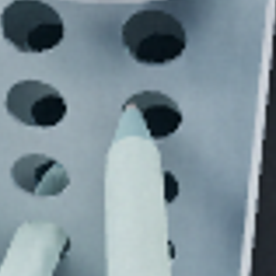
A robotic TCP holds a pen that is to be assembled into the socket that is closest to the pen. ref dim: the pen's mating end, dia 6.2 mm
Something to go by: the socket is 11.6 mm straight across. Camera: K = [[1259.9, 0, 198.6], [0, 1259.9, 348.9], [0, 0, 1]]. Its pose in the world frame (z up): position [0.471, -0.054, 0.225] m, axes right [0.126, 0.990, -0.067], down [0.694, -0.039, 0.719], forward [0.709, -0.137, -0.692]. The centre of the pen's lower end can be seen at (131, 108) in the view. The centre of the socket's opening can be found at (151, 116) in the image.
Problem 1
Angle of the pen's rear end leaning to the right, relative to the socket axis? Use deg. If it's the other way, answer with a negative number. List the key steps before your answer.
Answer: Leading end at (131, 108)
30 mm back along its center line: (136, 220)
If it were straight, that would be at (112, 212)
The difference has a component of 24.8 px to the right
At about 5.91 px/mm, that's 24.8 / 5.91 = 4.2 mm
Its rear end leans asin(4.2 / 30) = 8° that way, so its leading end points to the left
Answer: +8

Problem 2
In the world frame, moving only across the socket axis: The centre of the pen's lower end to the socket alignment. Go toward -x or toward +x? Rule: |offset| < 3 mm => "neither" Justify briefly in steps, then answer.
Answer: Move to the right ≈ 4.1 mm, along [0.29, 0.96, 0.00]
Move further from the camera ≈ 3.1 mm, along [0.96, -0.29, 0.00]
x: 4.1 × 0.29 + 3.1 × 0.96 = 4.2 mm
Answer: +x

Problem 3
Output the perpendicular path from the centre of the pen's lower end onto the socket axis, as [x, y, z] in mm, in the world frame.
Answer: [4.1, 3.0, 0.0]

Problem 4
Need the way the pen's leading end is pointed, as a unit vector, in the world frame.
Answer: [-0.07, -0.12, -0.99]

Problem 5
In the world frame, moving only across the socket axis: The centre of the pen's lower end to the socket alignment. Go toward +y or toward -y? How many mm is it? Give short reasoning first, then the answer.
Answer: Move to the right ≈ 4.1 mm, along [0.29, 0.96, 0.00]
Move further from the camera ≈ 3.1 mm, along [0.96, -0.29, 0.00]
y: 4.1 × 0.96 + 3.1 × -0.29 = 3.0 mm
Answer: +y, 3.0 mm

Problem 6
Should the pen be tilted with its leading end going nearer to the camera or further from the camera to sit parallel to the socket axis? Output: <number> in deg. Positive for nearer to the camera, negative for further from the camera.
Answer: -2

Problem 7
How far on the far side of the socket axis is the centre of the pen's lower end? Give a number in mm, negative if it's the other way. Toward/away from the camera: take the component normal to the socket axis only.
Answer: -3.1

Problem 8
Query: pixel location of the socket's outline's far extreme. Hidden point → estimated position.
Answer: (147, 141)

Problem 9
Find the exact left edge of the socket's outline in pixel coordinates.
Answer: (121, 111)

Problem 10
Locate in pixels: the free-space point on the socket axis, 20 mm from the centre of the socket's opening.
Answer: (141, 183)

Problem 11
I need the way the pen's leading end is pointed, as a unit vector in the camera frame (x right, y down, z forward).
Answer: [-0.07, -0.76, 0.65]

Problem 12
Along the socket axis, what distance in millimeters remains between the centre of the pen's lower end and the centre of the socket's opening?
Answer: 2.8 mm

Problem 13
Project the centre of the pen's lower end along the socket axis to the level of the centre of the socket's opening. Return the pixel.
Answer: (132, 99)
